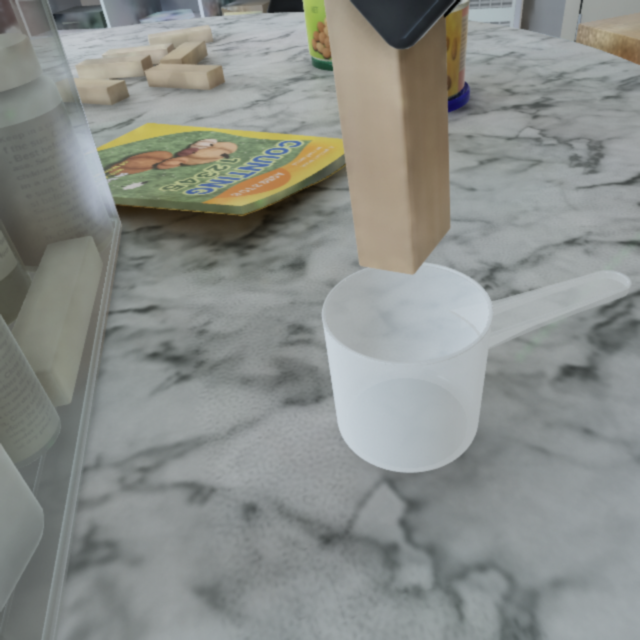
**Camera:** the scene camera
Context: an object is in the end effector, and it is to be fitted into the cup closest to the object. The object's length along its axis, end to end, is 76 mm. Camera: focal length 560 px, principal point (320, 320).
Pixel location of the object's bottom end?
(406, 247)

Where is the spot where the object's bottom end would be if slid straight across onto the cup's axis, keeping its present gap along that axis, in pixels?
(405, 251)

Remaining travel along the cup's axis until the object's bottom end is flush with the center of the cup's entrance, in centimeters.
1.8 cm

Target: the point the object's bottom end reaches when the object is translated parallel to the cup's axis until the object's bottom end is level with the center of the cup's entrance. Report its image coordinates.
(406, 302)

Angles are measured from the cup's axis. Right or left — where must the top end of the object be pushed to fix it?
It must be pushed to the right.

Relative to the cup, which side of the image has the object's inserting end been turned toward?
Right

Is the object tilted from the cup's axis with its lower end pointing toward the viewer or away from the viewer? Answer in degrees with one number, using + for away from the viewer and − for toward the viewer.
-2

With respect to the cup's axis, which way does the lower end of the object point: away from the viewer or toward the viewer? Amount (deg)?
Toward, 2°

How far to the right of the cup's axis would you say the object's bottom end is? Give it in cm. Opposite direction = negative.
0.0

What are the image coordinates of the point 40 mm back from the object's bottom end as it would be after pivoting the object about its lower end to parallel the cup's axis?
(405, 89)

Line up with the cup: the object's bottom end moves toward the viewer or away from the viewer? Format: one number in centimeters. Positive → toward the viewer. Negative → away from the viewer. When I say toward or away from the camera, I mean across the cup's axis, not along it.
0.2

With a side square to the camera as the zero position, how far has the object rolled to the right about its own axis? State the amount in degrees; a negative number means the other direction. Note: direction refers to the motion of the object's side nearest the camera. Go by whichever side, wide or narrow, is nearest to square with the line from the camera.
-26

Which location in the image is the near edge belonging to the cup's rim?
(405, 361)

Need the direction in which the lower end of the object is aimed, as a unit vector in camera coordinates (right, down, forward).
[0.16, 0.80, 0.58]

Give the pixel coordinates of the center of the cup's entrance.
(405, 306)
